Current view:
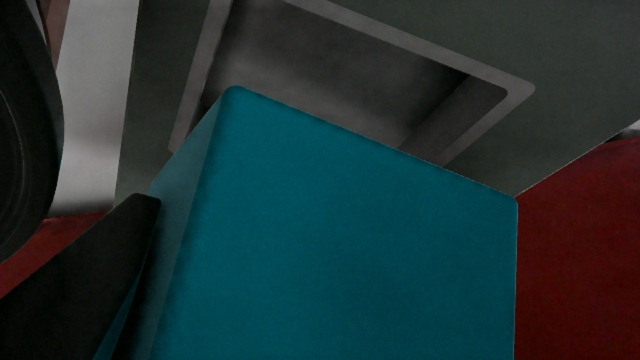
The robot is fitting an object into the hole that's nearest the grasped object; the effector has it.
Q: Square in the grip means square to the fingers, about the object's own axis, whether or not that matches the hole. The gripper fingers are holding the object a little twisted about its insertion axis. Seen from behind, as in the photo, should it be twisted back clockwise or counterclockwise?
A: Counterclockwise
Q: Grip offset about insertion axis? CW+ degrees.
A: +7°
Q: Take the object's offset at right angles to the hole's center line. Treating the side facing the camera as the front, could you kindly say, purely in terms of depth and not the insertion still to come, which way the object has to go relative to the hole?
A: Toward the back
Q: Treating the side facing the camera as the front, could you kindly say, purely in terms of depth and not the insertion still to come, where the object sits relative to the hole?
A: In front of it
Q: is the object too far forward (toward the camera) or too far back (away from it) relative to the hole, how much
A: too far forward, 3.1 mm
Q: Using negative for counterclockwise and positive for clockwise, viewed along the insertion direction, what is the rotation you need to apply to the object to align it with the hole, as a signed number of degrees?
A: -8°
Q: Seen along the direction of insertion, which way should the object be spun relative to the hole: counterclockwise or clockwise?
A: It should be spun counterclockwise.
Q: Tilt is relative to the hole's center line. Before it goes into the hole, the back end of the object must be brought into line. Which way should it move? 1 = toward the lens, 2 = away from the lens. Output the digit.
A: 1
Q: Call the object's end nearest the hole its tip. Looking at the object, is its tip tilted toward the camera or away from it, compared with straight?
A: toward
